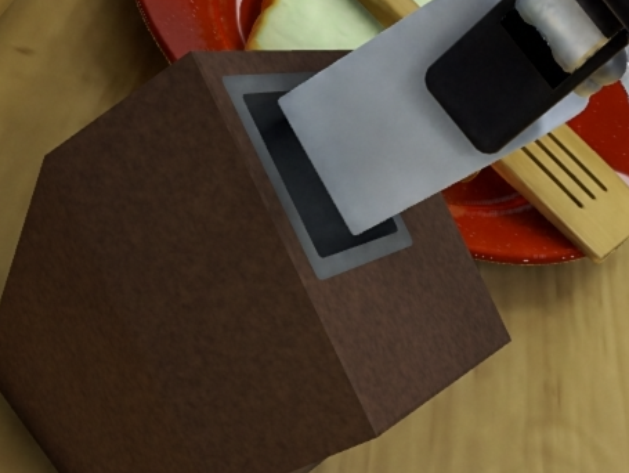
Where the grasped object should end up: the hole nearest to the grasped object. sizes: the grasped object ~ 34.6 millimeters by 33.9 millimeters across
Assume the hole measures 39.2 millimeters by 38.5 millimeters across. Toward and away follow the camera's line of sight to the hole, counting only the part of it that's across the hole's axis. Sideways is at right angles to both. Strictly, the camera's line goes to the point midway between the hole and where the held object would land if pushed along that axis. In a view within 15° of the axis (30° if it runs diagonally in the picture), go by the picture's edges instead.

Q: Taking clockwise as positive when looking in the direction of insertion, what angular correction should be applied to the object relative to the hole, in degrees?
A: 7°
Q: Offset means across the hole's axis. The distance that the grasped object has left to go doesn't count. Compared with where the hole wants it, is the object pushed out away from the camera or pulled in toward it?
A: Pushed out
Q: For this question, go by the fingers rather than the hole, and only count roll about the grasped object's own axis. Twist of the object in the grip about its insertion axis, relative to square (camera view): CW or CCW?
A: CW
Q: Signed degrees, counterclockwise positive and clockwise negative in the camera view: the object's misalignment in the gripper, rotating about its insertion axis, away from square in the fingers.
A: -2°
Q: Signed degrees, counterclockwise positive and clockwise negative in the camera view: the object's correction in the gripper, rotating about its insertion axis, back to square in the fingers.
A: 2°
